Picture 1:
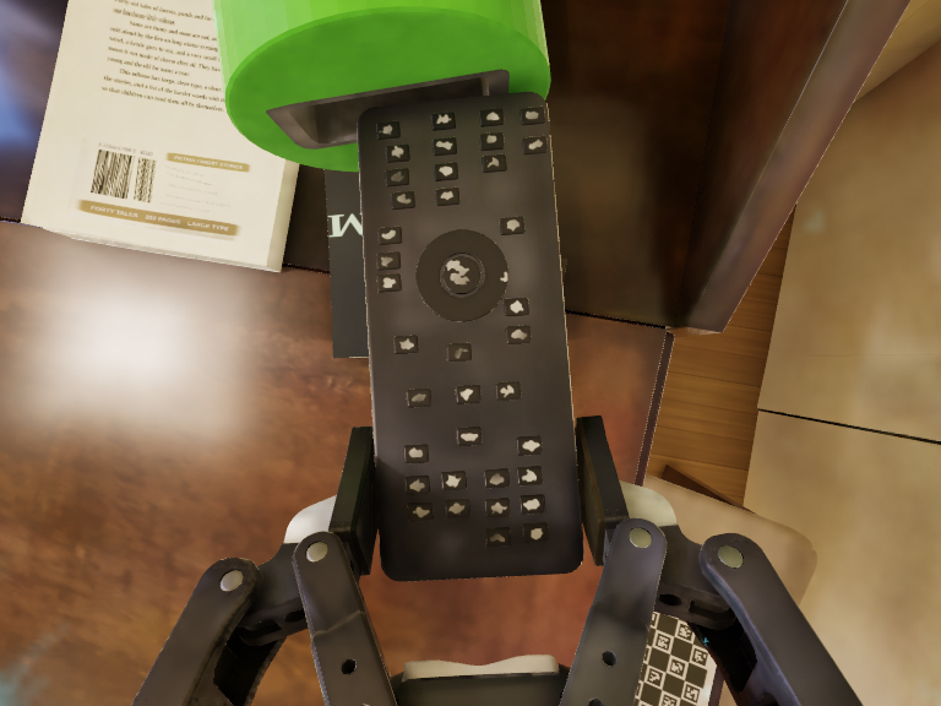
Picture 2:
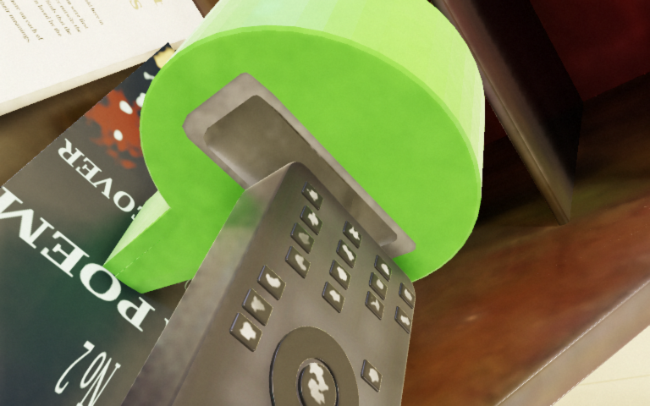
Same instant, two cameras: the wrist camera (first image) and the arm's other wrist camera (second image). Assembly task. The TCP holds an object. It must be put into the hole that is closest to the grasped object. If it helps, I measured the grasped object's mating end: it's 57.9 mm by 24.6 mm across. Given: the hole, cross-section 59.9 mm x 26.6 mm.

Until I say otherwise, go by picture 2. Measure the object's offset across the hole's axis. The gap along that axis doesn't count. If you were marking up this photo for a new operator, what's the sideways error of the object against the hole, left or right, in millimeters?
Right, 13 mm
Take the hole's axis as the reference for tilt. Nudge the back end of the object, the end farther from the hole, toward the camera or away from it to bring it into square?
Away from it
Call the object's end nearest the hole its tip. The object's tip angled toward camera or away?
away
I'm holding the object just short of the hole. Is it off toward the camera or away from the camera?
It's off away from the camera.
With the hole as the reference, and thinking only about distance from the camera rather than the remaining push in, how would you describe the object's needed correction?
Closer to the camera
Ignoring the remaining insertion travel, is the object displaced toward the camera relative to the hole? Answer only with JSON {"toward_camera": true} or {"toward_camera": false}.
{"toward_camera": false}
